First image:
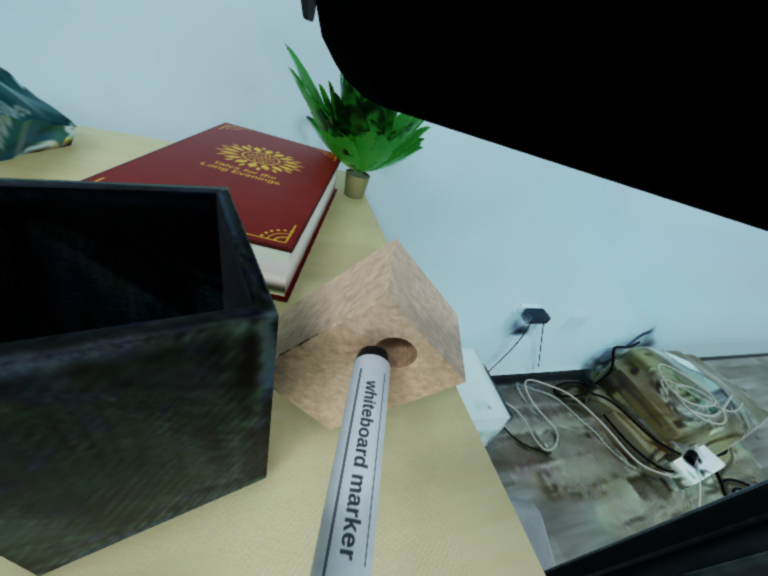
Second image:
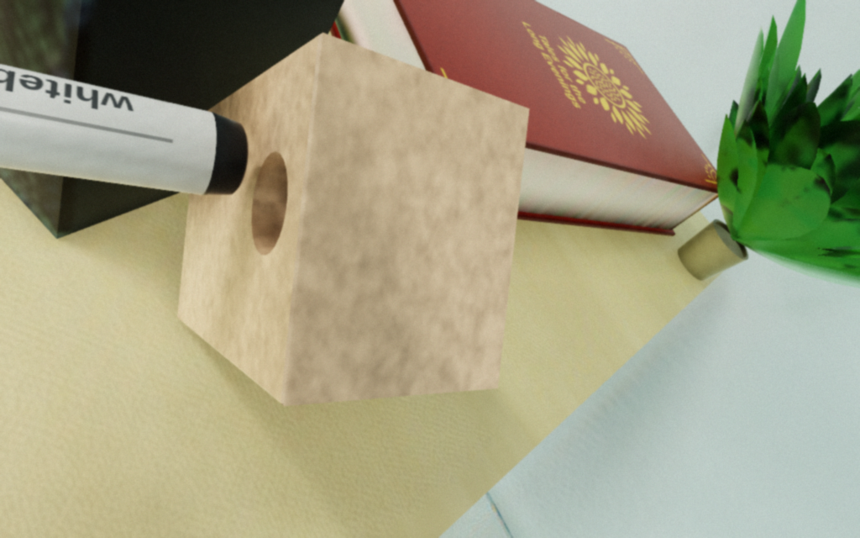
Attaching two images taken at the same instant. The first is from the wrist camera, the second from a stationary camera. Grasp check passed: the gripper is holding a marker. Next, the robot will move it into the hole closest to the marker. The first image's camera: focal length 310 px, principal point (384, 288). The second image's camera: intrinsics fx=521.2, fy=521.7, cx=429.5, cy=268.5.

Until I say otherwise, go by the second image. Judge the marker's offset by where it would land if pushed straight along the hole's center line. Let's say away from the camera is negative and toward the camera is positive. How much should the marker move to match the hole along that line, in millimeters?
+7 mm
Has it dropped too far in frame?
No
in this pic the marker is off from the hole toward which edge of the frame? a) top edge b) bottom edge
a
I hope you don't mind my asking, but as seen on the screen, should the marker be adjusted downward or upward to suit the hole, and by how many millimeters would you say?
Downward, 8 mm
